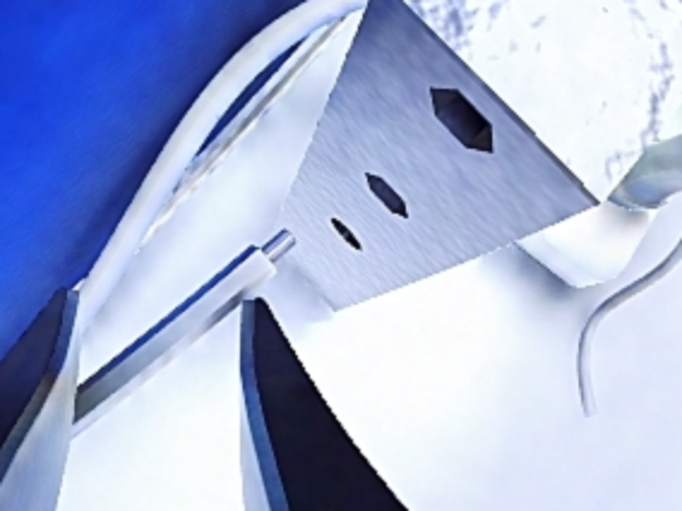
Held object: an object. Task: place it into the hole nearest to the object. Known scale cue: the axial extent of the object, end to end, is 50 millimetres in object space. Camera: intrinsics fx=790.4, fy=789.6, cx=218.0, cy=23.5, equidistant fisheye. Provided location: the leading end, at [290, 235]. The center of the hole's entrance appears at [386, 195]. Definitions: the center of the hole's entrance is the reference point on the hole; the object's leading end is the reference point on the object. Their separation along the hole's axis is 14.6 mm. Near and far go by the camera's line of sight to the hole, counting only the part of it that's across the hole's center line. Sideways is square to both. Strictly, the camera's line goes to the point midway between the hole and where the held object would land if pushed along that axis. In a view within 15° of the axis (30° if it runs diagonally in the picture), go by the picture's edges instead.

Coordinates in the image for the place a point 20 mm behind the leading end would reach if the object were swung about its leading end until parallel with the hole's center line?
[184, 325]
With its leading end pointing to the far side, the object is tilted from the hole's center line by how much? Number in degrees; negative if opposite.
1
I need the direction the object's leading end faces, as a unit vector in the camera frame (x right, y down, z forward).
[0.76, -0.59, 0.29]
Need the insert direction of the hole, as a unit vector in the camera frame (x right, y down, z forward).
[0.76, -0.60, 0.26]
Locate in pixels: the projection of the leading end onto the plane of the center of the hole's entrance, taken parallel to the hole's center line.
[363, 170]
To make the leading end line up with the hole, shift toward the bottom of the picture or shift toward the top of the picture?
Down
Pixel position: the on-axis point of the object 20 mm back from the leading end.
[184, 325]
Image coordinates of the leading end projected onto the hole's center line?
[314, 261]
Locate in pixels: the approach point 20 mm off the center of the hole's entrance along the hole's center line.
[286, 286]
